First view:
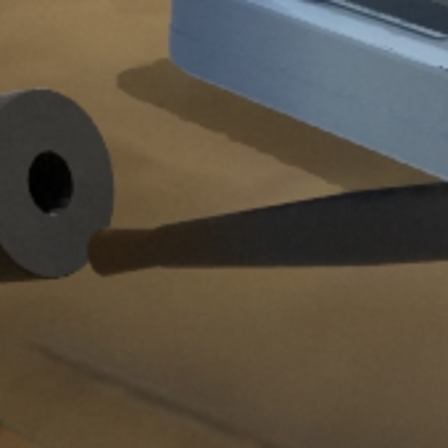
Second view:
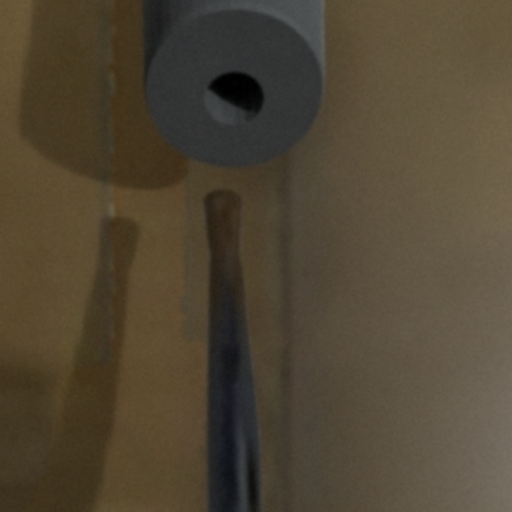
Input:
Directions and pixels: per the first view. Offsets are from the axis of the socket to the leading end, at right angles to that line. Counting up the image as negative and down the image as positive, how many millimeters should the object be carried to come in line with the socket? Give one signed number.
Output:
-8 mm
